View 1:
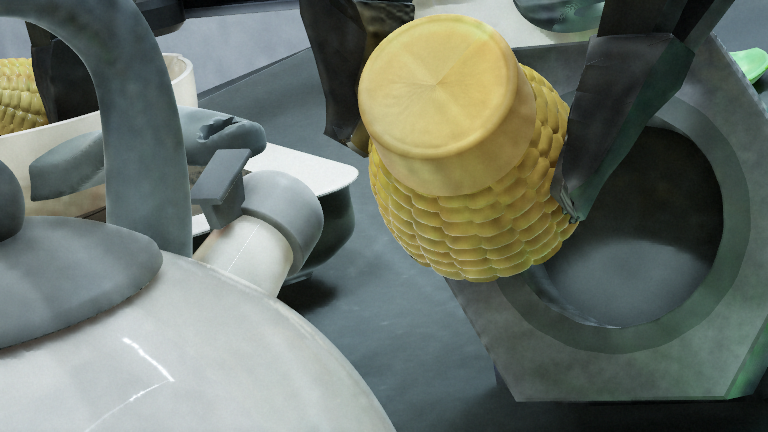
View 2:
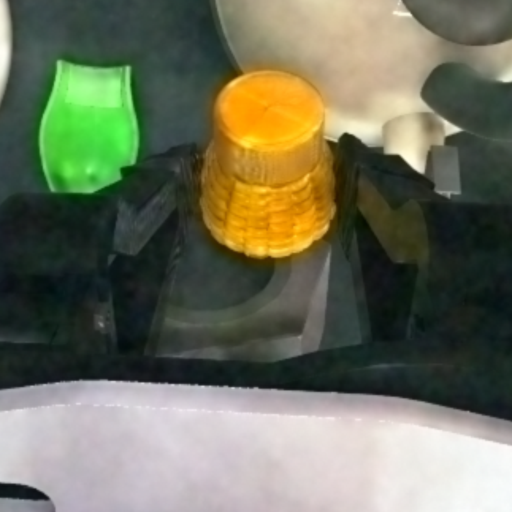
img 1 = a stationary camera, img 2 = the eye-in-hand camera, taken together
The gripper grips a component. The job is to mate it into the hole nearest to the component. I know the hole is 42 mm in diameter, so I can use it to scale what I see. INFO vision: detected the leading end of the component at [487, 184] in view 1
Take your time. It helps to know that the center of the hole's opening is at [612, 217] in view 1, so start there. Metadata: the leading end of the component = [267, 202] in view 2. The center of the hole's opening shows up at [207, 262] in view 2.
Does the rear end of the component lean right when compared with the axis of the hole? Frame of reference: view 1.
yes

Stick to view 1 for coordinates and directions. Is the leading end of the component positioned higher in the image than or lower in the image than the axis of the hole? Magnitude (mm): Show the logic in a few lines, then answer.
Leading end at [487, 184], hole at [612, 217]
Gap along the axis ≈ 23.5 mm
Pushed straight in, it lands at [521, 196]
Its miss has a component of 23.6 px toward the top of the picture
Scale that way ≈ 5.17 px/mm
Offset = 23.6 / 5.17 = 4.6 mm
So: higher, 4.6 mm

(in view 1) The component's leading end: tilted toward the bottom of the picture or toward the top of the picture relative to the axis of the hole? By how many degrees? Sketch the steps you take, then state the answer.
Leading end at [487, 184]
30 mm back along its center line: [449, 110]
If it were straight, that would be at [434, 165]
The difference has a component of 56.3 px toward the top of the picture
At about 6.09 px/mm, that's 56.3 / 6.09 = 9.2 mm
Its rear end leans asin(9.2 / 30) = 18° that way, so its leading end points toward the bottom of the picture
So: down, 18°
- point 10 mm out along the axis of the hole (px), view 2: [206, 237]
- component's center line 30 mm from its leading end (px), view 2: [268, 133]
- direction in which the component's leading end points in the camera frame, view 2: [0.07, 0.56, 0.83]
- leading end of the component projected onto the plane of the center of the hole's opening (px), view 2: [266, 263]

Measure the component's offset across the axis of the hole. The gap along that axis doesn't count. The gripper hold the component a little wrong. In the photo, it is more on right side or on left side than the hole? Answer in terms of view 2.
Right side

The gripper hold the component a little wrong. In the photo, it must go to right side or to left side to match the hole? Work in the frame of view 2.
Left side
